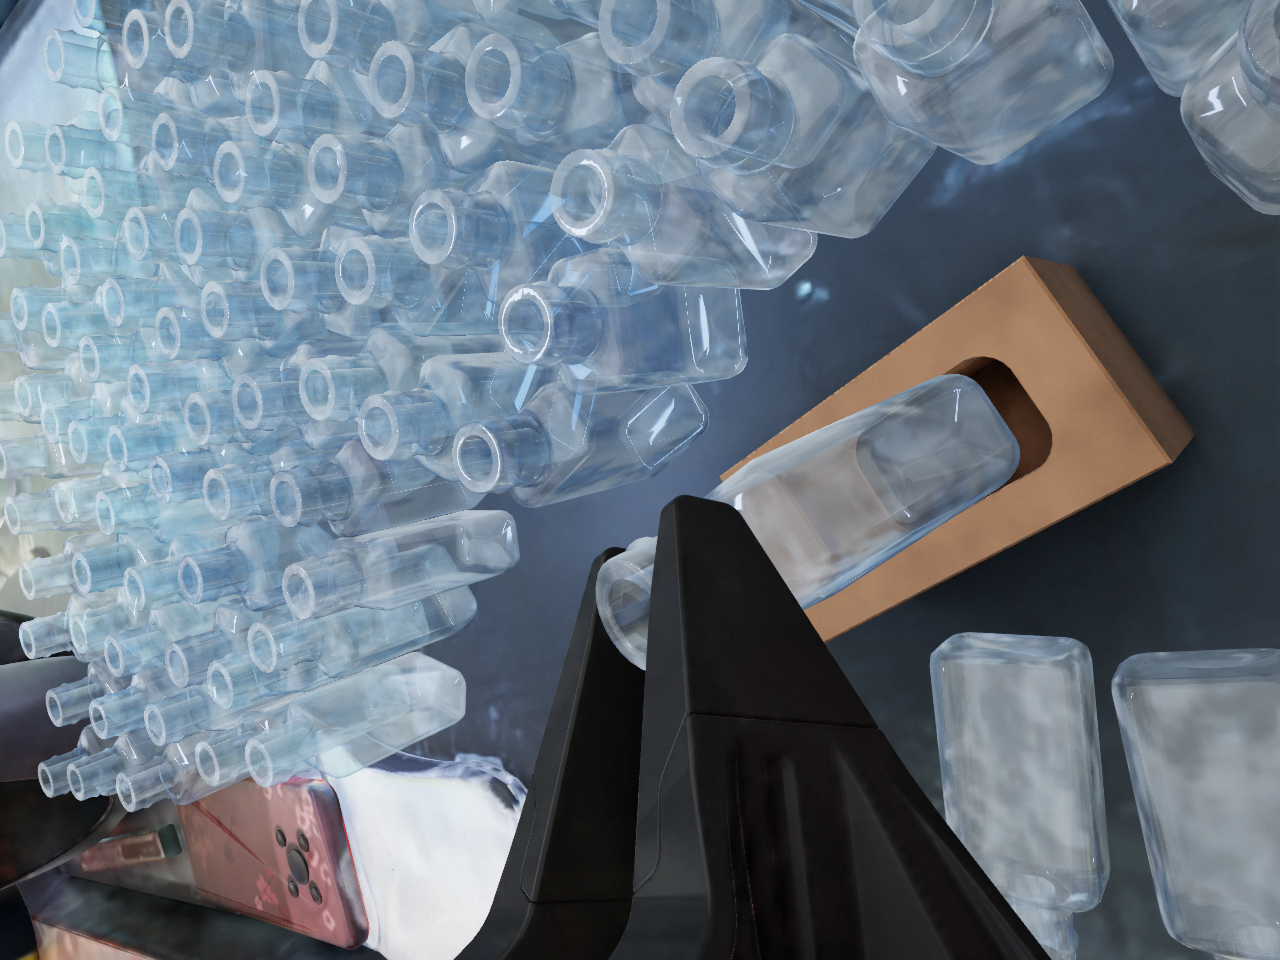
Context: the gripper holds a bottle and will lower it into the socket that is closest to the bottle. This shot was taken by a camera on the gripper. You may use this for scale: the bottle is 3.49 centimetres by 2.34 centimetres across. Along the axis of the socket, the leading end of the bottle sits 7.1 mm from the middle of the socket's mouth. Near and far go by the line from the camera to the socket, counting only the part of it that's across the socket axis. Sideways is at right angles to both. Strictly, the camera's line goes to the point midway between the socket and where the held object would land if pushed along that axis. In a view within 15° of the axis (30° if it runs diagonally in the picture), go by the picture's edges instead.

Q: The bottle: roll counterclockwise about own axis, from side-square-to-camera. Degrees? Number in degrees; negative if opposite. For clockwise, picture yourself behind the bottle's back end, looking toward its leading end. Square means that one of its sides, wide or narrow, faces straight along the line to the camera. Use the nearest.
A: 2

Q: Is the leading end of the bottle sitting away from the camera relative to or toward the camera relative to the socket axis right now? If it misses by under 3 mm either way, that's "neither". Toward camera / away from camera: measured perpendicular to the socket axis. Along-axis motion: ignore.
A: neither

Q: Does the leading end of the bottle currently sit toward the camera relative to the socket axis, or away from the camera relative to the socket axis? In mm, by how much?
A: away, 0.4 mm

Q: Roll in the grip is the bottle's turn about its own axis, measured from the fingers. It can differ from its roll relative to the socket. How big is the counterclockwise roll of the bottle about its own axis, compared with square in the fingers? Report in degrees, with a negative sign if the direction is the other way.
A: 1

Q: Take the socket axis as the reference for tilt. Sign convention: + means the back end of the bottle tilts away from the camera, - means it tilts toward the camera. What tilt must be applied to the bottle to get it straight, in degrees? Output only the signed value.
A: -15

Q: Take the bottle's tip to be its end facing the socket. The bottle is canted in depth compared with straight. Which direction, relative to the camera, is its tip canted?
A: Toward the camera

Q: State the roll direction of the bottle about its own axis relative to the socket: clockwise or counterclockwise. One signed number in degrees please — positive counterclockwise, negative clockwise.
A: -1
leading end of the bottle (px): (934, 451)
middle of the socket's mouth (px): (947, 446)
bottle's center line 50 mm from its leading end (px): (774, 540)
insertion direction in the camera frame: [0.59, -0.15, 0.79]
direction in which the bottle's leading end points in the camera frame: [0.73, -0.31, 0.61]
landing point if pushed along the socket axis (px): (945, 447)
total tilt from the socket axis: 16°
